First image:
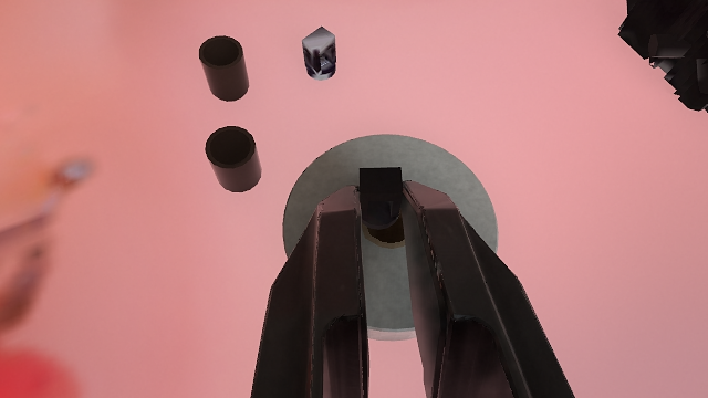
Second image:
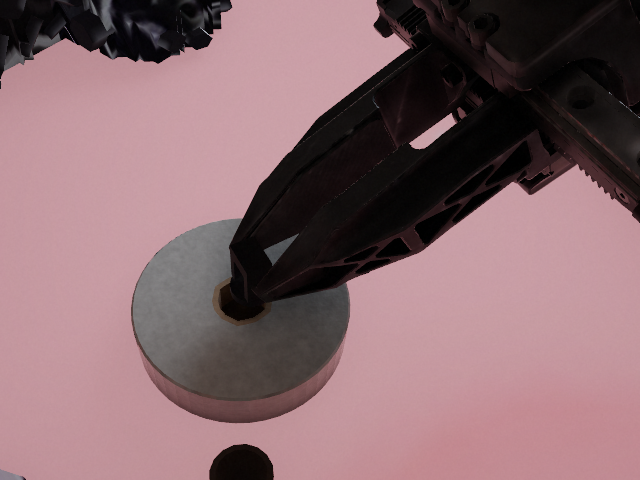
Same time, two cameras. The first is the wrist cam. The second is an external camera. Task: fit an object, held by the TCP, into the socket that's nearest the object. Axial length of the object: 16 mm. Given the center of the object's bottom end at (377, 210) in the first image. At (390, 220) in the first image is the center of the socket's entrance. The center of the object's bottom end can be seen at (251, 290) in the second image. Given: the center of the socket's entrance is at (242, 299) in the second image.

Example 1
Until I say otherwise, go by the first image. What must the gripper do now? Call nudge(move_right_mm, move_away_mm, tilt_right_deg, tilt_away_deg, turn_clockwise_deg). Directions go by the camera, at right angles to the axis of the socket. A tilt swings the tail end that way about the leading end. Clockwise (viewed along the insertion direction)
nudge(3.8, 1.8, 0, 0, 0)

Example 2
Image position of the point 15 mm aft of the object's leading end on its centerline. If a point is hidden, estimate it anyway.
(380, 182)

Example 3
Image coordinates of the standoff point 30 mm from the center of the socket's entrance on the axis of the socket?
(400, 165)

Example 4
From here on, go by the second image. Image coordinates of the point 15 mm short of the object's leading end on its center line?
(250, 256)

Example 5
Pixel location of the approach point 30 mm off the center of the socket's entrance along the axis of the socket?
(239, 231)

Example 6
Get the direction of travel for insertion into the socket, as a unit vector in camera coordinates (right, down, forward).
[-0.07, 0.63, 0.78]

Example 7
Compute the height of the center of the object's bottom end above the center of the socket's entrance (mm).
9 mm

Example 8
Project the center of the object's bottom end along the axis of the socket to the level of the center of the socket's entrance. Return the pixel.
(252, 308)

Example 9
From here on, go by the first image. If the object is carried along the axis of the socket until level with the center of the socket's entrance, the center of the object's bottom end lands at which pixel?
(376, 224)

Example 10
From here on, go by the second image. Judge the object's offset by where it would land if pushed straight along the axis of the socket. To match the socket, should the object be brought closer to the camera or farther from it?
Farther

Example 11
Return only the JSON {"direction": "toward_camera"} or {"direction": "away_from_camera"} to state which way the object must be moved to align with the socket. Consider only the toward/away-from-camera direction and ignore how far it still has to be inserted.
{"direction": "away_from_camera"}

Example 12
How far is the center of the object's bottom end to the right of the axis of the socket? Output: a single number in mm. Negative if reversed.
3

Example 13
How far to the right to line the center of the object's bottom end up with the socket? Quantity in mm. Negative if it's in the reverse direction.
-3
